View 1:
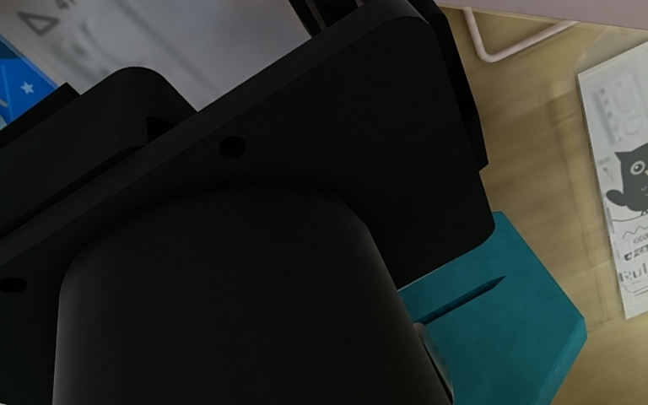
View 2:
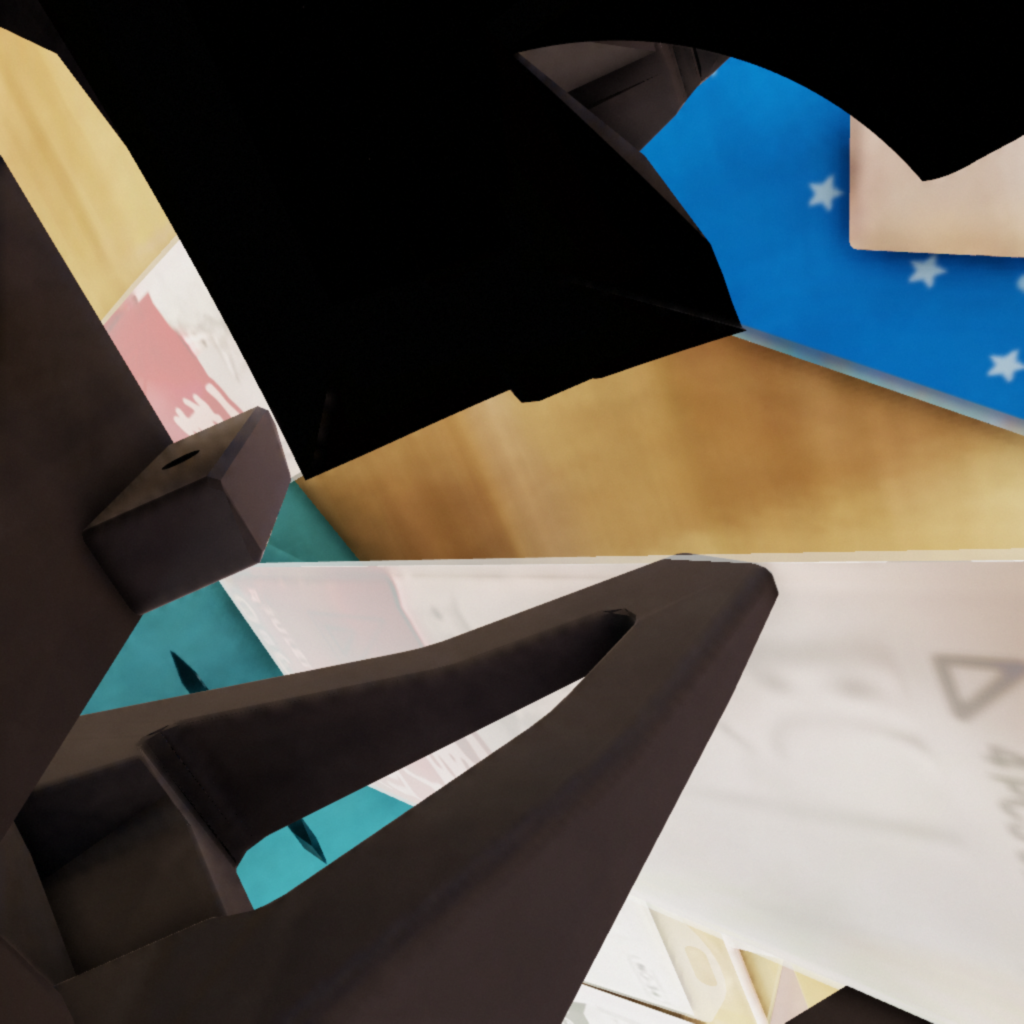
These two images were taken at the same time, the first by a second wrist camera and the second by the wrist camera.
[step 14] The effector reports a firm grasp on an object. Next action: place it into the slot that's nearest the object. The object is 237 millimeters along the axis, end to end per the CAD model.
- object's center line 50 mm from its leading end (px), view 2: (363, 698)
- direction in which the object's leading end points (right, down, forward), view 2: [-0.62, 0.06, 0.78]
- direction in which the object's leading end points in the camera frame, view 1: [0.50, 0.60, 0.63]
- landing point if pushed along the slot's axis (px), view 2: (284, 677)
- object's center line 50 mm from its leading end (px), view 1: (349, 247)
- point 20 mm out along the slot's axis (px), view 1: (422, 302)
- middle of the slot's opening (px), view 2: (252, 763)

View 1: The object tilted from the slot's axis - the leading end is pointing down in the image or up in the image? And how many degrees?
down, 8°

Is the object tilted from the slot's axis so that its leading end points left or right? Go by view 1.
right

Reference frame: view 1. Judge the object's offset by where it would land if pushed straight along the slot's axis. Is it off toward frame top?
Yes

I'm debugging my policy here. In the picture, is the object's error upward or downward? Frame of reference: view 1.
Upward
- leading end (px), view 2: (285, 678)
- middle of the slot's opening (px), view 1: (433, 315)
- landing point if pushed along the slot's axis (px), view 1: (391, 296)
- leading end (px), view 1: (390, 295)
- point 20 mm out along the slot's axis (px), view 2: (269, 784)

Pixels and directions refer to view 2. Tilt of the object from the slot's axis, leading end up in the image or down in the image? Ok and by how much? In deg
down, 5°

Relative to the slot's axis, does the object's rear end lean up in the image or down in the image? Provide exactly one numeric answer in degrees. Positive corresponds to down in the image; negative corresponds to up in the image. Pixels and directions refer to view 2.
-5
